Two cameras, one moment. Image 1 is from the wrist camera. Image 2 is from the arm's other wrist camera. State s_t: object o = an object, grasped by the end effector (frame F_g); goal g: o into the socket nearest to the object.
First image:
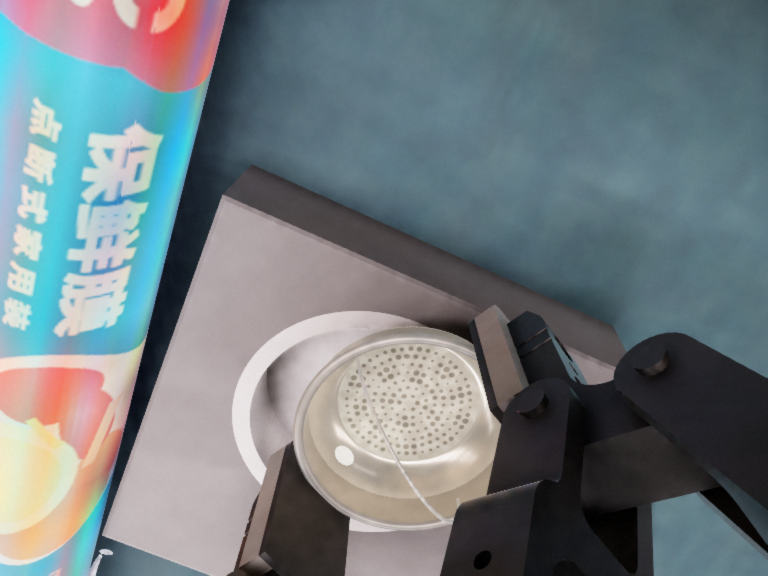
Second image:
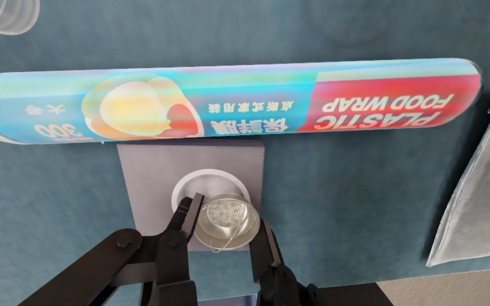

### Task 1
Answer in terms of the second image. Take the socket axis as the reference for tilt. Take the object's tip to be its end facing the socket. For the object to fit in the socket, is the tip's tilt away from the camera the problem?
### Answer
No

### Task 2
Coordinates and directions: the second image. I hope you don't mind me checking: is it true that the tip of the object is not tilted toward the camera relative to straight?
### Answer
No

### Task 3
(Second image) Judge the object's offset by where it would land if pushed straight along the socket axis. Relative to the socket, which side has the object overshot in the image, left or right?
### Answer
Right

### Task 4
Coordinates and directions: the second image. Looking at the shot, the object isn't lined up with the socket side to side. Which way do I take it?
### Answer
Left

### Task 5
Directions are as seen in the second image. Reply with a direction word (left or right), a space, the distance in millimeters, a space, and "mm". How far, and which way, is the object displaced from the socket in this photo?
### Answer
right 14 mm

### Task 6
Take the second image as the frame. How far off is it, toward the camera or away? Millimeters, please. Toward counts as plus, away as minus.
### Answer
-3 mm

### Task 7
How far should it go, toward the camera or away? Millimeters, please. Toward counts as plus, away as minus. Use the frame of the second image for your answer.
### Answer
+3 mm

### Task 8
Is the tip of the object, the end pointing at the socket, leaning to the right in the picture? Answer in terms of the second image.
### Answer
No
